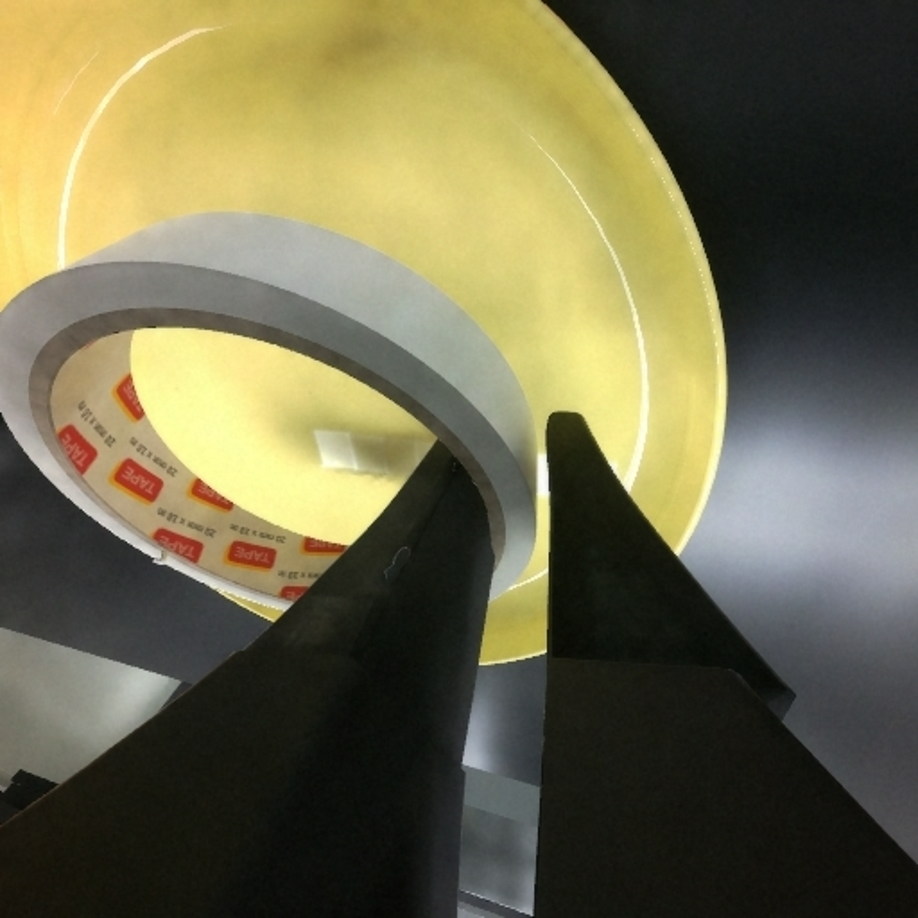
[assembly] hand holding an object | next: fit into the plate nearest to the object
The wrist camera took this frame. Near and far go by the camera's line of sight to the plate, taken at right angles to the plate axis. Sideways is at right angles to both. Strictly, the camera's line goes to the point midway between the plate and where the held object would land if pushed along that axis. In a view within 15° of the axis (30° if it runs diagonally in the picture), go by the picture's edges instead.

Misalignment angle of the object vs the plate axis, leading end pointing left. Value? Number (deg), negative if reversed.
12
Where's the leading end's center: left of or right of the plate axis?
Right
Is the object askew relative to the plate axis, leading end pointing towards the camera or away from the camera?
Towards
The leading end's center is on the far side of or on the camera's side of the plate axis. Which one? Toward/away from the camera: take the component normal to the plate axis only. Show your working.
Leading end at (321, 452), plate at (309, 455)
Gap along the axis ≈ 10.3 mm
Pushed straight in, it lands at (344, 428)
Its miss has a component of 43.1 px towards the camera
Scale that way ≈ 2.9 px/mm
Offset = 43.1 / 2.9 = 14.9 mm
Answer: Camera's side
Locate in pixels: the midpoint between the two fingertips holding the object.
(510, 451)
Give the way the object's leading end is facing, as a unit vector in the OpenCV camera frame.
[0.14, -0.71, 0.69]
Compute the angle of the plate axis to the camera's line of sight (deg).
48 deg
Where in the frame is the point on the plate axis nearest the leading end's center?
(286, 479)
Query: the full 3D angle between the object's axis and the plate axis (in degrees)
12 deg
